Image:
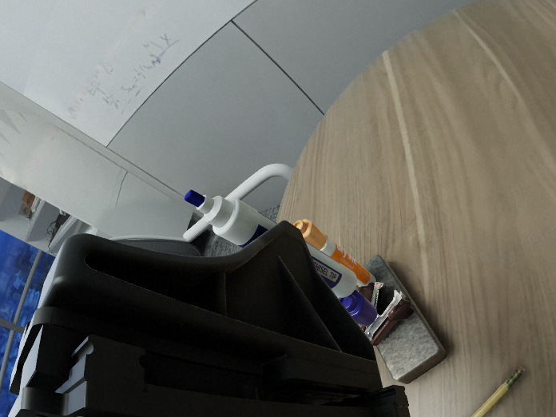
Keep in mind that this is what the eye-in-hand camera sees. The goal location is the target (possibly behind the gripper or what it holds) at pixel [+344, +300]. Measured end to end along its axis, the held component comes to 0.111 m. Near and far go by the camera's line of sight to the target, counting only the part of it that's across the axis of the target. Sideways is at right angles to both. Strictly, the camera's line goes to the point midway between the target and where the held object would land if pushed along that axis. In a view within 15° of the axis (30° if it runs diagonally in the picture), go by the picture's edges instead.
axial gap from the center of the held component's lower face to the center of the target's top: 4 mm
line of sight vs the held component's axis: 39°
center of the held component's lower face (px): x=344, y=283
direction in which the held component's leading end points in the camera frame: [0.66, 0.33, 0.67]
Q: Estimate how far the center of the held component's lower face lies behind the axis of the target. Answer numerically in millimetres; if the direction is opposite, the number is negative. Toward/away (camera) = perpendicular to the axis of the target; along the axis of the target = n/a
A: 4
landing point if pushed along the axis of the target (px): x=347, y=286
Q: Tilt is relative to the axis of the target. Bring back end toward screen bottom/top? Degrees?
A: Toward screen top, 4°
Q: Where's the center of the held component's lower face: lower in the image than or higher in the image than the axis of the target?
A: higher
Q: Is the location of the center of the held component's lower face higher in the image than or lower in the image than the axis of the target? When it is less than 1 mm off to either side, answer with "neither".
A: higher
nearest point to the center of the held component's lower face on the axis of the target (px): x=341, y=298
